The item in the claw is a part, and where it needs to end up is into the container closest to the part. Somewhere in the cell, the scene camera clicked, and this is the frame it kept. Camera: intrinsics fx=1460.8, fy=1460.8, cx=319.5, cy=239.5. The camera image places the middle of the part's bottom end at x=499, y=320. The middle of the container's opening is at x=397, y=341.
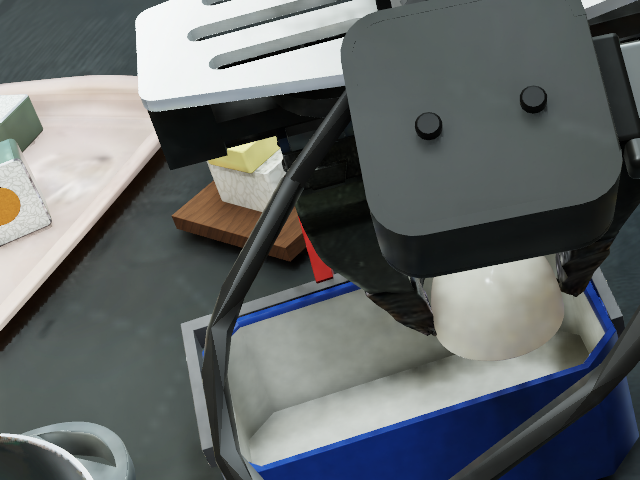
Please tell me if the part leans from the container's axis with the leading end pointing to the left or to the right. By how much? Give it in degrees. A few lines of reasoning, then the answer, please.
Leading end at x=499, y=320
20 mm back along its center line: x=489, y=268
If it were straight, that would be at x=484, y=267
The difference has a component of 3.7 px to the right
At about 3.46 px/mm, that's 3.7 / 3.46 = 1.1 mm
Its top leans asin(1.1 / 20) = 3° that way, so its leading end points to the left
Answer: Left, 3 degrees

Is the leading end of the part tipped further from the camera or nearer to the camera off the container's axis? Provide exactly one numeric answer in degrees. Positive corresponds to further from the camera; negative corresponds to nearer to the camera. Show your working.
Leading end at x=499, y=320
20 mm back along its center line: x=489, y=268
If it were straight, that would be at x=484, y=267
The difference has a component of 1.2 px nearer to the camera
At about 2.03 px/mm, that's 1.2 / 2.03 = 0.6 mm
Its top leans asin(0.6 / 20) = 2° that way, so its leading end points further from the camera
Answer: +2

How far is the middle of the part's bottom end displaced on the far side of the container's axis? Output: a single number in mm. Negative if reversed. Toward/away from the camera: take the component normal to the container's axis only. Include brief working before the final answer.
Leading end at x=499, y=320, container at x=397, y=341
Gap along the axis ≈ 2.7 mm
Pushed straight in, it lands at x=501, y=327
Its miss has a component of 15.7 px nearer to the camera
Scale that way ≈ 2.05 px/mm
Offset = 15.7 / 2.05 = 7.7 mm
Answer: -7.7
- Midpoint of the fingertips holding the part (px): x=495, y=306
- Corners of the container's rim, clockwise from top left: x=207, y=332, x=549, y=222, x=617, y=351, x=226, y=476
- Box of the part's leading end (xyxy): [435, 279, 564, 364]
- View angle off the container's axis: 52 degrees
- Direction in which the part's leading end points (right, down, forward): [0.22, 0.79, 0.57]
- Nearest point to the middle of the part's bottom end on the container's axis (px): x=395, y=334
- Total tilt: 4 degrees
